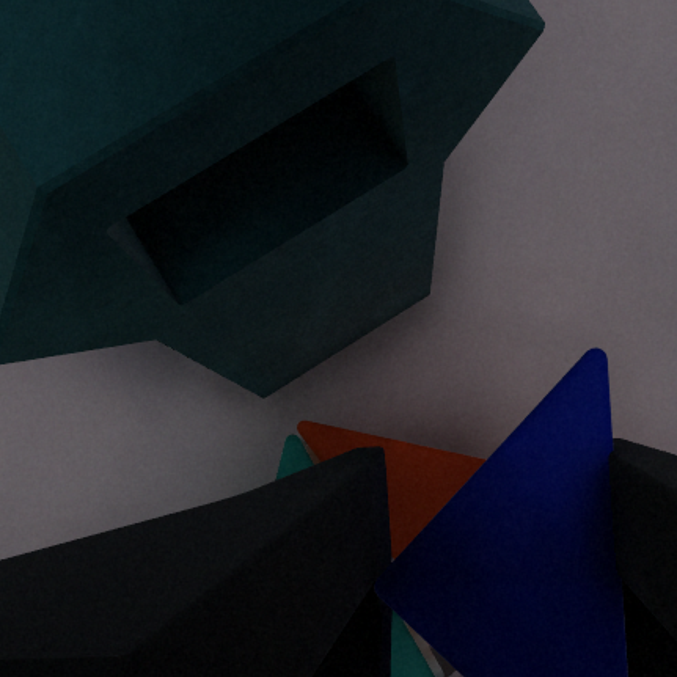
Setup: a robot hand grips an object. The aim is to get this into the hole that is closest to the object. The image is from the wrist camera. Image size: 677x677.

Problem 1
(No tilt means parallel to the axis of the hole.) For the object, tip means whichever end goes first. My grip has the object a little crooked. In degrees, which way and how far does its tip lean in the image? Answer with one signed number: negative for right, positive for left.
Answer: 14°
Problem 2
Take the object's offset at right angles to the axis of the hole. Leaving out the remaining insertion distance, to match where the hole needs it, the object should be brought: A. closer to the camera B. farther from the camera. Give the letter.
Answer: A
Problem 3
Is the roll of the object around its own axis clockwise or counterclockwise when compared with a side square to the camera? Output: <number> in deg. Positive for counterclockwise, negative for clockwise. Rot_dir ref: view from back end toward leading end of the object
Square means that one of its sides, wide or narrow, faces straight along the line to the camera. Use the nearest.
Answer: -4
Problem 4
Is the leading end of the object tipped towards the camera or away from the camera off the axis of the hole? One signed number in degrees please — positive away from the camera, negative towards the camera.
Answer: 1
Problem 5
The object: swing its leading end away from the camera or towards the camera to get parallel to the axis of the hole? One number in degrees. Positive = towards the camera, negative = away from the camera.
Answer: 1
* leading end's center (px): [484, 480]
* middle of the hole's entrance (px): [276, 194]
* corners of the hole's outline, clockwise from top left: [104, 230], [394, 54], [408, 166], [180, 306]
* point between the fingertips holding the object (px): [490, 507]
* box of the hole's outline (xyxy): [104, 54, 408, 306]
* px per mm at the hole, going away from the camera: 3.5
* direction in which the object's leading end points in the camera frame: [-0.73, -0.66, 0.19]
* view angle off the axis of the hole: 71 deg
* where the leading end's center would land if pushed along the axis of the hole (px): [296, 189]
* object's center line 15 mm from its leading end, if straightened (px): [575, 620]
